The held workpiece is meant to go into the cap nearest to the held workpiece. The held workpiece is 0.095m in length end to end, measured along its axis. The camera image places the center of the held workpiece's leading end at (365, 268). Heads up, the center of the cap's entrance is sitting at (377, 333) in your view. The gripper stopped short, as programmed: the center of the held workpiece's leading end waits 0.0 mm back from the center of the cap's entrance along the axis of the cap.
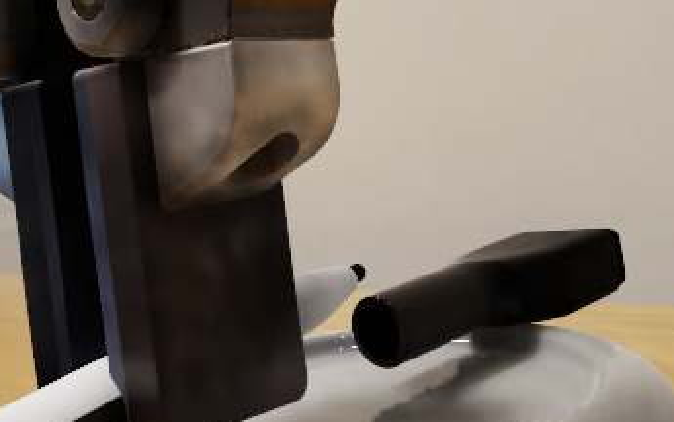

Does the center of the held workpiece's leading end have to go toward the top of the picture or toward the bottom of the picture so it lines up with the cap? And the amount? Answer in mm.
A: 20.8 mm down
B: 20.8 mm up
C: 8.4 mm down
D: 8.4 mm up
C

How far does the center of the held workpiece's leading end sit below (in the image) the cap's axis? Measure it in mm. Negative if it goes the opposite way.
-8.4

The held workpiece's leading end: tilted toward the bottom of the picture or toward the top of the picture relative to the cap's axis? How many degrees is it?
6° up

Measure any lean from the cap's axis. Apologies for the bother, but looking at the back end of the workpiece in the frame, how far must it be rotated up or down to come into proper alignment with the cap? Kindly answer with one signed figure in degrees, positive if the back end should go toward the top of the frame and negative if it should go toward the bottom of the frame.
+6°
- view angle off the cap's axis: 45°

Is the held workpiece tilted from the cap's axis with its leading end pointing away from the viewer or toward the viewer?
away
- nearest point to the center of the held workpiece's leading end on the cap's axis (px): (377, 333)
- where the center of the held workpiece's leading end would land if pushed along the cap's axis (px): (365, 268)
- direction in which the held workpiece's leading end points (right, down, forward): [0.68, -0.27, 0.68]
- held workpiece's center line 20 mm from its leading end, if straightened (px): (253, 308)
